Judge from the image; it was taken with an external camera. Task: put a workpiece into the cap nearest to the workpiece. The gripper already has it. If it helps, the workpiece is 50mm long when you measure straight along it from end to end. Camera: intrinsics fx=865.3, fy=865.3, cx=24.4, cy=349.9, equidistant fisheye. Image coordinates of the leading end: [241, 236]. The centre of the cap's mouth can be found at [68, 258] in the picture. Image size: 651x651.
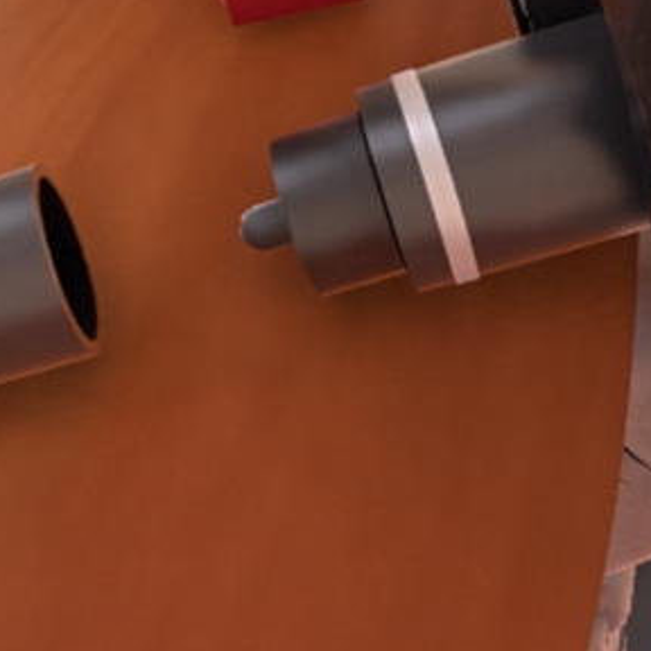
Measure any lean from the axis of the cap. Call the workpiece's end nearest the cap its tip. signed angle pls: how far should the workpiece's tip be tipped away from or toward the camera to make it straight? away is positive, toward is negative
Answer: -14°
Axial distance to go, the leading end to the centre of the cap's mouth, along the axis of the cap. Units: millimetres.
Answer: 17.8 mm
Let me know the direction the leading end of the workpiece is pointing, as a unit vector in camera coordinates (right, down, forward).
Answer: [-0.83, 0.24, 0.50]
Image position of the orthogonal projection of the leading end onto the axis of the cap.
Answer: [232, 207]
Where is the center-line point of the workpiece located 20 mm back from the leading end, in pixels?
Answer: [423, 179]
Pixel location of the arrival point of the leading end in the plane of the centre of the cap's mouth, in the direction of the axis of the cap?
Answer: [81, 284]
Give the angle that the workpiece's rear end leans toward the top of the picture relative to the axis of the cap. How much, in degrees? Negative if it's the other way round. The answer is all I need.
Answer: +1
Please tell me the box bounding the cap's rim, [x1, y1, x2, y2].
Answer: [36, 176, 97, 342]
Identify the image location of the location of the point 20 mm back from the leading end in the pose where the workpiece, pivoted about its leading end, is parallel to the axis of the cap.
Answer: [420, 183]
